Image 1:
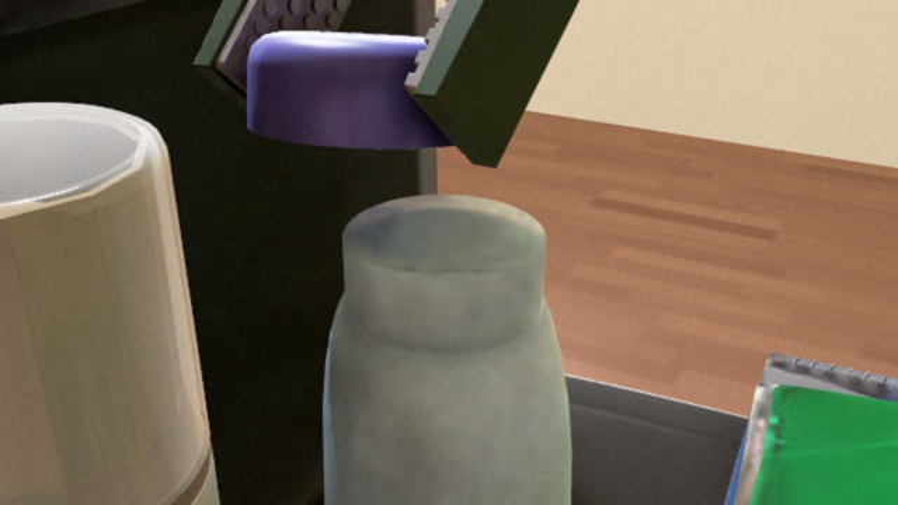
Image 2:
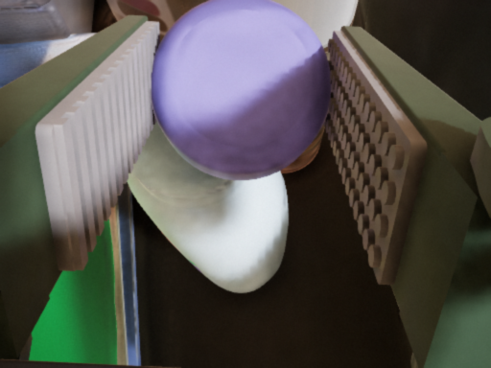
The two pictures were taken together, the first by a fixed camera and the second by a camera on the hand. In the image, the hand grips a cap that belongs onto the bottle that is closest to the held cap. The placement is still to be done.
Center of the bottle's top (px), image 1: [444, 234]
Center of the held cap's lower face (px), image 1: [363, 131]
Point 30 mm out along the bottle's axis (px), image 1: [445, 76]
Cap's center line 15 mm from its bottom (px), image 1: [366, 49]
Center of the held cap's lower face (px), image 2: [240, 98]
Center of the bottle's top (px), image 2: [184, 131]
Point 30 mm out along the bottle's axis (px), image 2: [163, 79]
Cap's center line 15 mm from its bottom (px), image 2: [241, 80]
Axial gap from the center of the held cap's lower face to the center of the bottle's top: 17.1 mm
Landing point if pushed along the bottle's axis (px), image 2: [243, 126]
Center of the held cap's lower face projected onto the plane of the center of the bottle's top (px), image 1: [366, 216]
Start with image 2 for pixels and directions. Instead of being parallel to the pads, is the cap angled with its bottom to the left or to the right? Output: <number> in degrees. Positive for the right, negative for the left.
-1
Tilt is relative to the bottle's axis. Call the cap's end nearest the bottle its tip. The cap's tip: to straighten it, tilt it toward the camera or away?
Toward, by 12°.
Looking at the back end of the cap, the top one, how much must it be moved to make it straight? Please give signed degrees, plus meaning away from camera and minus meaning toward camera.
+12°
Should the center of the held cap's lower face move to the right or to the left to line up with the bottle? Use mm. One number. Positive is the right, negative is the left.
-16.8
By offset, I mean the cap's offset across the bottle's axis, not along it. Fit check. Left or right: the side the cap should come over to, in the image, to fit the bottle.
Left
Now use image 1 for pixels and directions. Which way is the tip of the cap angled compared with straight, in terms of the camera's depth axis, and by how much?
Toward the camera, 12°
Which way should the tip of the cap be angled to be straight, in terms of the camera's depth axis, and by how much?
Away from the camera, 12°
